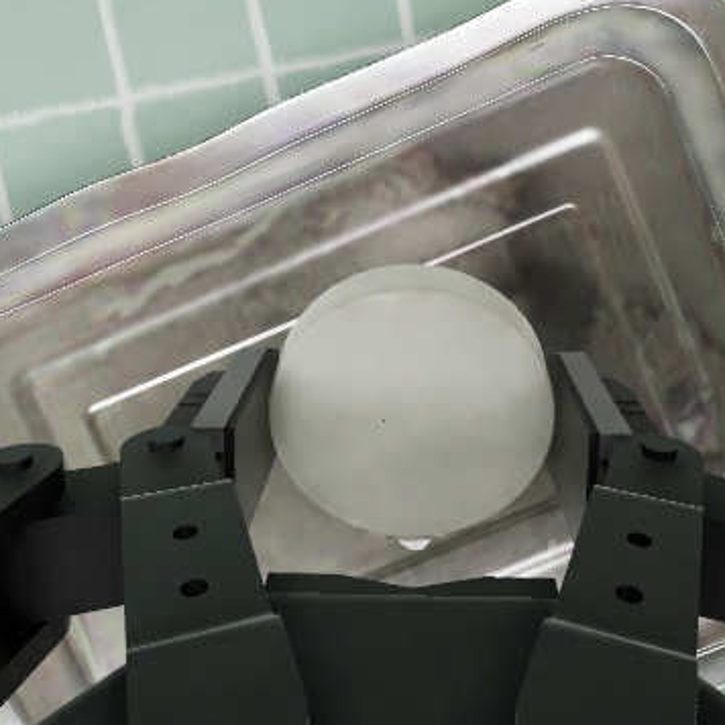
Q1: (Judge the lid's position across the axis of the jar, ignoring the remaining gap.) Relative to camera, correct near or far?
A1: Far
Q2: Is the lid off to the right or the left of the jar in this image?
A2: The right
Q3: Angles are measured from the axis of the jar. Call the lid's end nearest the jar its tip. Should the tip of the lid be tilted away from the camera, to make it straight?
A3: Yes
